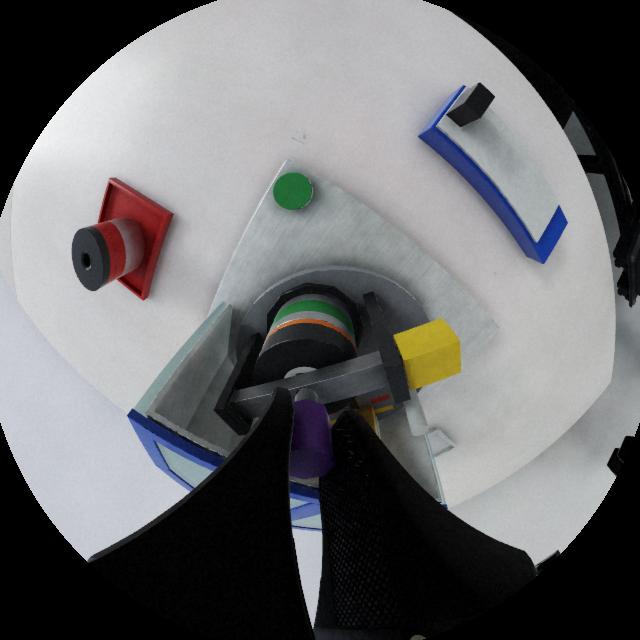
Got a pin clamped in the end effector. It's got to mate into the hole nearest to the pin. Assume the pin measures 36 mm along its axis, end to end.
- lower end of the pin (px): (305, 393)
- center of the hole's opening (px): (305, 397)
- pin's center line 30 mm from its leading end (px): (305, 450)
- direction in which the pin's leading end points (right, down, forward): [-0.04, -0.33, 0.94]
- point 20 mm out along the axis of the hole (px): (300, 435)
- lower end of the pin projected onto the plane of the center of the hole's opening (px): (306, 386)
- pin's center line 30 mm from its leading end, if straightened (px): (297, 457)
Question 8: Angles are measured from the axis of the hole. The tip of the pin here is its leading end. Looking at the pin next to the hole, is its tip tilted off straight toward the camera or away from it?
Its tip is tilted off away from the camera.
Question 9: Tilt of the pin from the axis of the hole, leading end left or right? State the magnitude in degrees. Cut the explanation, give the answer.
left, 3.9°
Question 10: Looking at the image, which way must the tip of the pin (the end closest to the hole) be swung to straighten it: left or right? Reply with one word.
right
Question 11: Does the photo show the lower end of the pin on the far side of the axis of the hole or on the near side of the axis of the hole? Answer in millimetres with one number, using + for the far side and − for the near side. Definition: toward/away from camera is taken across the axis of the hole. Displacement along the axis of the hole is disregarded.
-7.2
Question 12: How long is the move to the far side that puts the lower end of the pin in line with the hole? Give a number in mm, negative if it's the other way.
7.2
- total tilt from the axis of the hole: 10.5°
